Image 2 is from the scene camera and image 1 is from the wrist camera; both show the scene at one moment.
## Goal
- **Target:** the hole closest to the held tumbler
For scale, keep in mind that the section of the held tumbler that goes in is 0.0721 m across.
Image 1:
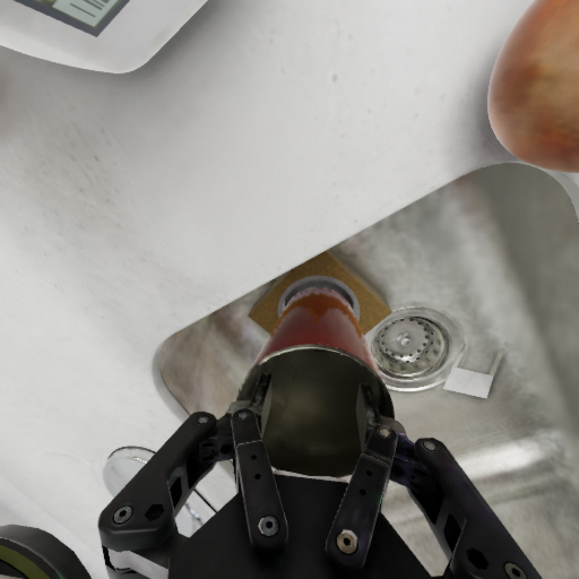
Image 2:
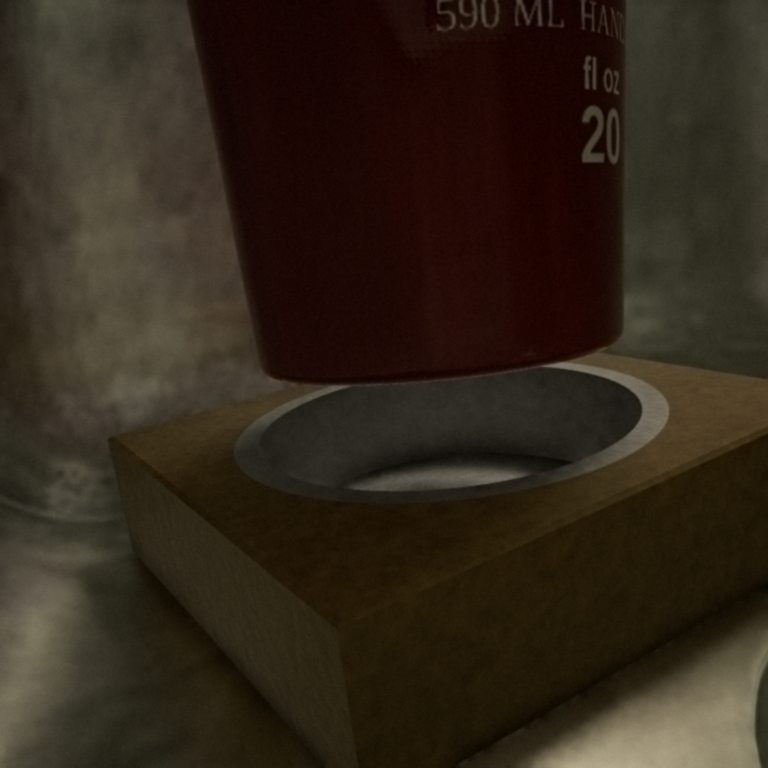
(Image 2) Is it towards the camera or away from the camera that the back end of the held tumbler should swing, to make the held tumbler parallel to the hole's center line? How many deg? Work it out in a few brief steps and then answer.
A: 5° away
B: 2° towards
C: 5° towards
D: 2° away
If it were straight, the held tumbler would be seen about 77° from end-on
It's seen about 82° from end-on
Its back end leans 82 - 77 = 5° away from the camera, so its leading end points towards the camera
=> C
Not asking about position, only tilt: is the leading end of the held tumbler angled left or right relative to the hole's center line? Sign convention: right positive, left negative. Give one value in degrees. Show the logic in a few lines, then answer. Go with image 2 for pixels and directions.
Leading end at (439, 353)
50 mm back along its center line: (413, 86)
If it were straight, that would be at (409, 83)
The difference has a component of 3.8 px right
At about 5.5 px/mm, that's 3.8 / 5.5 = 0.7 mm
Its back end leans asin(0.7 / 50) = 1° that way, so its leading end points left
=> -1
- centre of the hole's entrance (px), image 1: (318, 313)
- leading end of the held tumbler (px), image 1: (318, 319)
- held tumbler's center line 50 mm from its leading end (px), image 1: (317, 342)
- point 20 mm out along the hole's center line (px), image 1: (318, 323)
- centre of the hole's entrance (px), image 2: (445, 415)
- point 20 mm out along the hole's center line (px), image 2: (434, 317)
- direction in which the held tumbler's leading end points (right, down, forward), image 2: [0.11, 0.98, 0.16]
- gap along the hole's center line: 12.8 mm
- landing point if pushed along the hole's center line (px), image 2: (446, 415)
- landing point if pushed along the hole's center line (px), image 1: (318, 314)
